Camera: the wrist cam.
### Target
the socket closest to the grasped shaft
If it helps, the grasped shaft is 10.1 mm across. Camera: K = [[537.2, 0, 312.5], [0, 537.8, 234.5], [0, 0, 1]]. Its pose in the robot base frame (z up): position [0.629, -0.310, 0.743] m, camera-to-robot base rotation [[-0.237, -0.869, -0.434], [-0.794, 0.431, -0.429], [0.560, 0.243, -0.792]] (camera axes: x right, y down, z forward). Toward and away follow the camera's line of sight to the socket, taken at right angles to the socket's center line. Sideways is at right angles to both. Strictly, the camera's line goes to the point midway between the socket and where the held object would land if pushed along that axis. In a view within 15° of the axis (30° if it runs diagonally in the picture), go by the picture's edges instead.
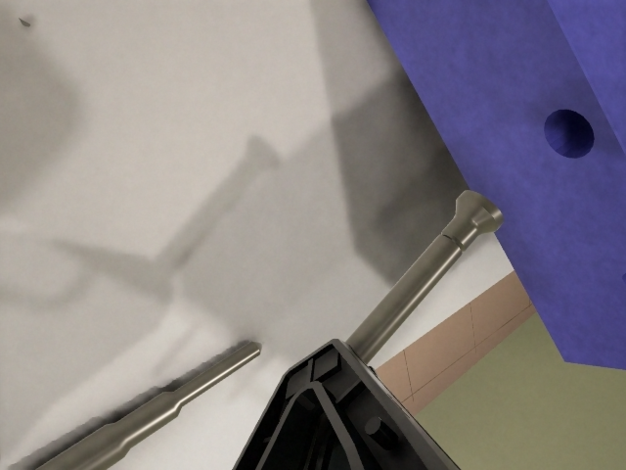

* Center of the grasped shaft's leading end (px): x=484, y=206
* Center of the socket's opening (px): x=568, y=134
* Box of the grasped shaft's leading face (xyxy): [463, 188, 505, 223]
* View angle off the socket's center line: 41°
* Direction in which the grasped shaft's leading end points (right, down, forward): [0.67, -0.72, 0.16]
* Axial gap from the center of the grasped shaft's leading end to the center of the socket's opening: 25.3 mm
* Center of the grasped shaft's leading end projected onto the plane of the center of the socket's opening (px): x=557, y=150
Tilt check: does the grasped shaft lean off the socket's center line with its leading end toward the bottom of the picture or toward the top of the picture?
Up
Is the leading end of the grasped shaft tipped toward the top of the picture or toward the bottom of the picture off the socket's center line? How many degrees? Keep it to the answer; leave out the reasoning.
11° up
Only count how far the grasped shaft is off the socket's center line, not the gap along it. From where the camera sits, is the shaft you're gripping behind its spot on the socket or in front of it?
Behind
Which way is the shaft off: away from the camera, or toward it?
away
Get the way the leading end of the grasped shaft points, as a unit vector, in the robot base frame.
[0.40, -0.91, 0.07]
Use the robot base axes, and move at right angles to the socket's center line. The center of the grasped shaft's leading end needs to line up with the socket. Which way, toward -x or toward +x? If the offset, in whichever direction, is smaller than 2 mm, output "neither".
+x
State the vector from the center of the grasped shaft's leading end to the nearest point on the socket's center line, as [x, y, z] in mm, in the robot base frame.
[4.2, 0.4, 3.0]
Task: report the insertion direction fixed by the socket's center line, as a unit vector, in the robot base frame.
[0.09, -1.00, 0.00]
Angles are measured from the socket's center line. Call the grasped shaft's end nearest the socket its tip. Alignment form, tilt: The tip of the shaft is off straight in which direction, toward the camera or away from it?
The tip is off straight by 15° toward the camera.
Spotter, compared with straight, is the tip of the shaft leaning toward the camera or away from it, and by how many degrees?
Toward the camera, 15°
